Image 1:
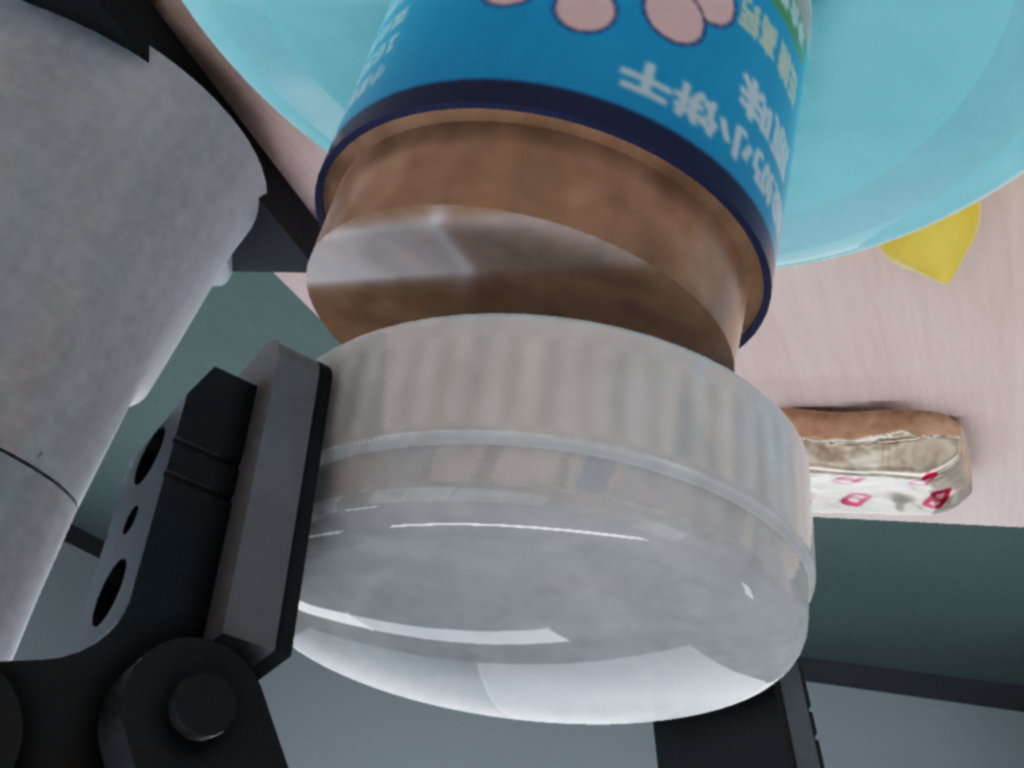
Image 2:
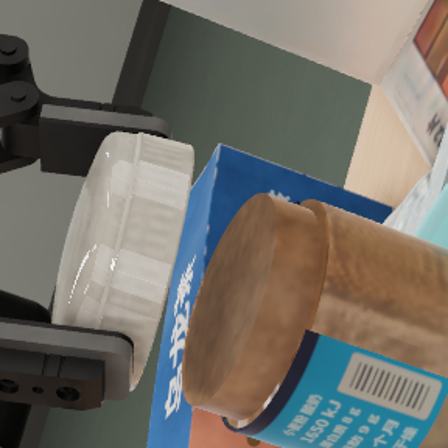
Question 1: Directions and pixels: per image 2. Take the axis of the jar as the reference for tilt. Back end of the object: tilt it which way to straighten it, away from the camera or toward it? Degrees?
Toward the camera, 9°
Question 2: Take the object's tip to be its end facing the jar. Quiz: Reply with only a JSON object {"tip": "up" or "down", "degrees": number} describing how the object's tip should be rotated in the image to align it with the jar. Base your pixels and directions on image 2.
{"tip": "down", "degrees": 5}
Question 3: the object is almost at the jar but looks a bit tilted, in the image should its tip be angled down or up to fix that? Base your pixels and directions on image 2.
its tip should be angled down.
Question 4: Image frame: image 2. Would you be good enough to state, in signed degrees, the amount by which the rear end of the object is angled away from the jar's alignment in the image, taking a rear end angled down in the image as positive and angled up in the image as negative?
+5°
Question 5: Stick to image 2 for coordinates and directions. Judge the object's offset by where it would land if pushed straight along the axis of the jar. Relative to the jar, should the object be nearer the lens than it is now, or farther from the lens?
Nearer
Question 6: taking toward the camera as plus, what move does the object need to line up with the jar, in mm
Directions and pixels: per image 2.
+7.5 mm
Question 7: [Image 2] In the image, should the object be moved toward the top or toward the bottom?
Bottom
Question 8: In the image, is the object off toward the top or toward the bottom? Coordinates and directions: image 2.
Top
